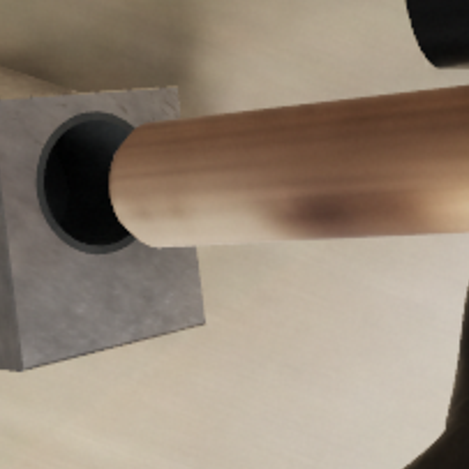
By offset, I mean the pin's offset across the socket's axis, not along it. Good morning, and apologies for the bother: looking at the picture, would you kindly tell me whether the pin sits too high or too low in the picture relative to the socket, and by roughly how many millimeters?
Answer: Too low, by 1.6 mm

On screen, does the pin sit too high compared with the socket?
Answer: No

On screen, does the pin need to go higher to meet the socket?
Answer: Yes

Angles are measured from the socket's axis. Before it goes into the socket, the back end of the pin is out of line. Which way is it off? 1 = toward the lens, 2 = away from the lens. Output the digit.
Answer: 2
